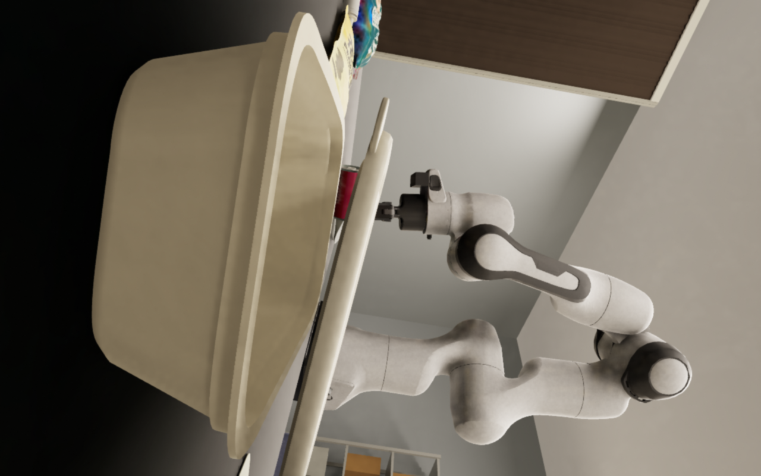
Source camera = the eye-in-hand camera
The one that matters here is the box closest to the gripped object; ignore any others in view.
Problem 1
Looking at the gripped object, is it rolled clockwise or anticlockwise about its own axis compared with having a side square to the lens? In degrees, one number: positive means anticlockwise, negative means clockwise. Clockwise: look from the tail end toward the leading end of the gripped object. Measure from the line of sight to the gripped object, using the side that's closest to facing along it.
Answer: 13

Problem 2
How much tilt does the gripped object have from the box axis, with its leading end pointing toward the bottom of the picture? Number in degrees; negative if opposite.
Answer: -5

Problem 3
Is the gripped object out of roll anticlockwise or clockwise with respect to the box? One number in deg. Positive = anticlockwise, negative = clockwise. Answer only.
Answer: 2

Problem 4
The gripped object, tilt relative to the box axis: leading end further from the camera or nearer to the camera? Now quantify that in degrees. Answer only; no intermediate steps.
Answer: 0°

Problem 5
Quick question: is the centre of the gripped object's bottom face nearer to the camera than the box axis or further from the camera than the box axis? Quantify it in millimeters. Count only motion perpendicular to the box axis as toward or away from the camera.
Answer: Hard to tell from this view: probably between 3.0 mm nearer and 11.0 mm further. A closer look or another angle would help.
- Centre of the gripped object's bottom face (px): [341, 284]
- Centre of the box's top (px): [314, 227]
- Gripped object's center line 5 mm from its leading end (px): [352, 287]
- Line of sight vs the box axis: 83°
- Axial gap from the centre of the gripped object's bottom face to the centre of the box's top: 15.5 mm
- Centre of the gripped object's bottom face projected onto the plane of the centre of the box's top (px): [307, 278]
